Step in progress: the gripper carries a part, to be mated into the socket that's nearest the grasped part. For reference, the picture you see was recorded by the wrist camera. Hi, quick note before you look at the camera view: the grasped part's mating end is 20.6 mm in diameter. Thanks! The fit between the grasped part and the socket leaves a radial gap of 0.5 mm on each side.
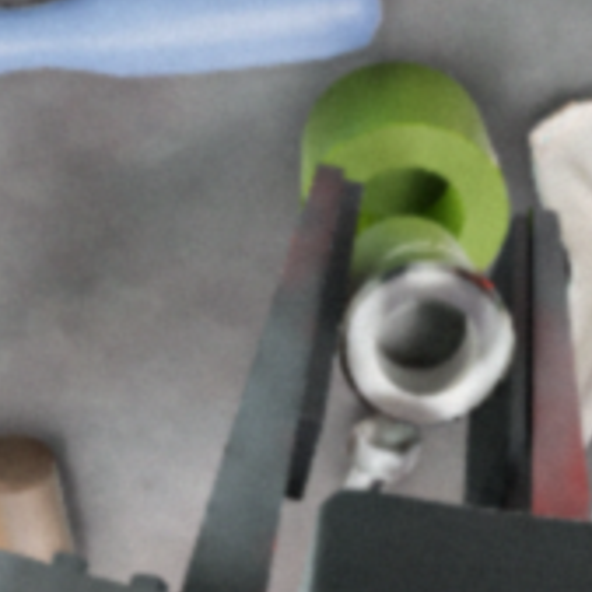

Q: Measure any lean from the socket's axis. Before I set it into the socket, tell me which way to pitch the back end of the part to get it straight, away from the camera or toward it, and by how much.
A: Away from the camera by 21°
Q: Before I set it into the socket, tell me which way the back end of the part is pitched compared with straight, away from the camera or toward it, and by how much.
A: Toward the camera by 21°
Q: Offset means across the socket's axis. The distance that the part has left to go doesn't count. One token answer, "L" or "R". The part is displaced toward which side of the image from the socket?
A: L
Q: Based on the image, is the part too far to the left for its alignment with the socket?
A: Yes
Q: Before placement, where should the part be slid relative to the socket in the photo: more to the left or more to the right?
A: It should be slid more to the right.
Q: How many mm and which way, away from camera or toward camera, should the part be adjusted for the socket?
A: 1.5 mm away from the camera.
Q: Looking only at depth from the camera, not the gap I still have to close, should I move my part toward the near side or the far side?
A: Toward the far side.
